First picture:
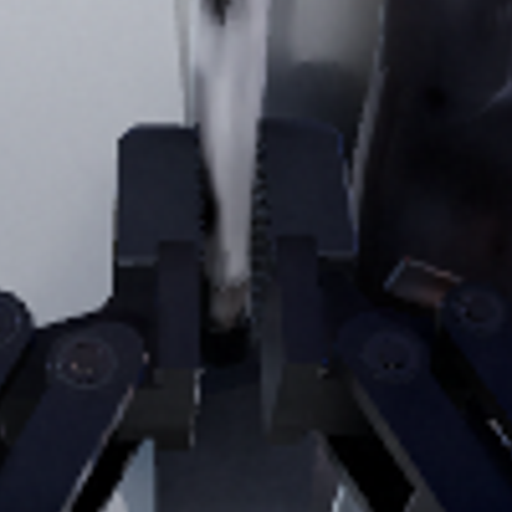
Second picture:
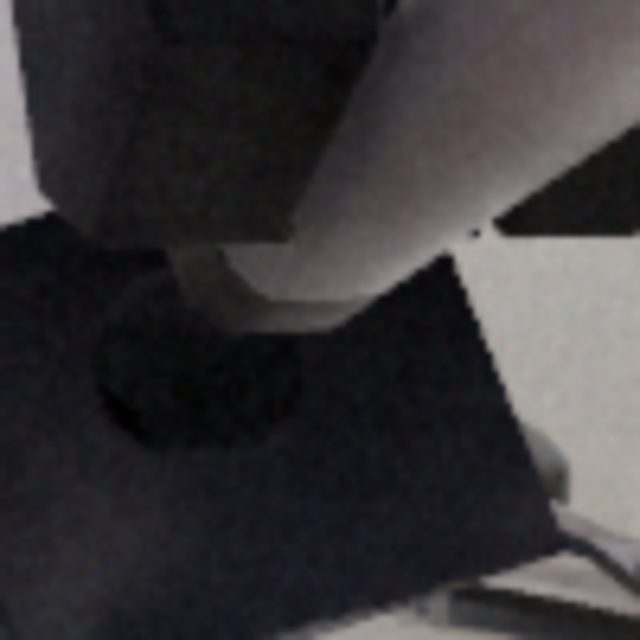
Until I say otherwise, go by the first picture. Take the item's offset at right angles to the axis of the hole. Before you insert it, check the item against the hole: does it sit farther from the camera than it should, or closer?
Closer
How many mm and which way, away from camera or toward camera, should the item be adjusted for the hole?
3.0 mm away from the camera.
